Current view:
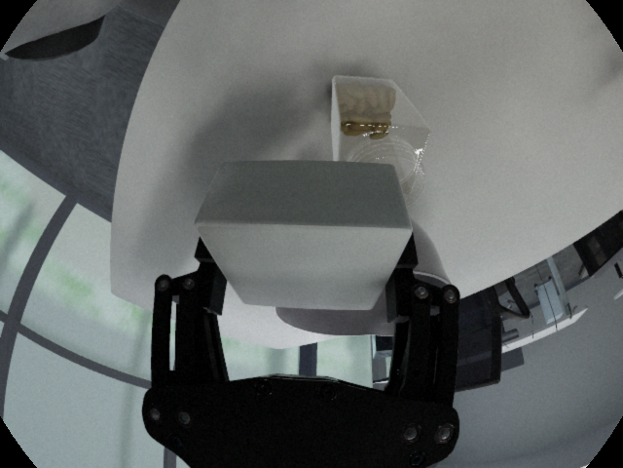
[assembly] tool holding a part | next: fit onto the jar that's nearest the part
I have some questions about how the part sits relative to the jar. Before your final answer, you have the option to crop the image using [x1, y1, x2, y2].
[150, 0, 500, 350]
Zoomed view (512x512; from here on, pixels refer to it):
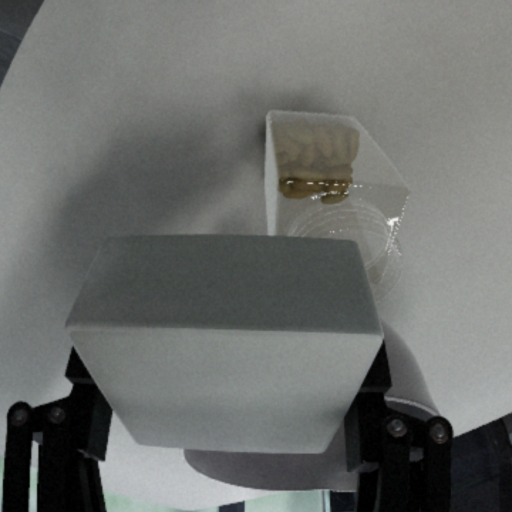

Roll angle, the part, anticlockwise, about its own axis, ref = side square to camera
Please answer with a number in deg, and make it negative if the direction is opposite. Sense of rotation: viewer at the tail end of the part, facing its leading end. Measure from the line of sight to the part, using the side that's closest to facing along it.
4

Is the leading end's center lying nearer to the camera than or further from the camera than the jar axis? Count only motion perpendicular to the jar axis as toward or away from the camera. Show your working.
Leading end at (231, 321), jar at (348, 274)
Gap along the axis ≈ 41.5 mm
Pushed straight on, it lands at (235, 231)
Its miss has a component of 59.0 px nearer to the camera
Scale that way ≈ 2.12 px/mm
Offset = 59.0 / 2.12 = 27.8 mm
So: Nearer

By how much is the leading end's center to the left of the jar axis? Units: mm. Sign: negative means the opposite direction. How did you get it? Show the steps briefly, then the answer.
Leading end at (231, 321), jar at (348, 274)
Gap along the axis ≈ 41.5 mm
Pushed straight on, it lands at (235, 231)
Its miss has a component of 105.9 px to the left
Scale that way ≈ 2.72 px/mm
Offset = 105.9 / 2.72 = 38.9 mm
So: 38.9
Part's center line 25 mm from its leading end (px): (224, 406)
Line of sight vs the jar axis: 44°
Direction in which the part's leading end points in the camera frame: [0.05, -0.80, 0.60]
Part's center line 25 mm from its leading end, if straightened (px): (227, 406)
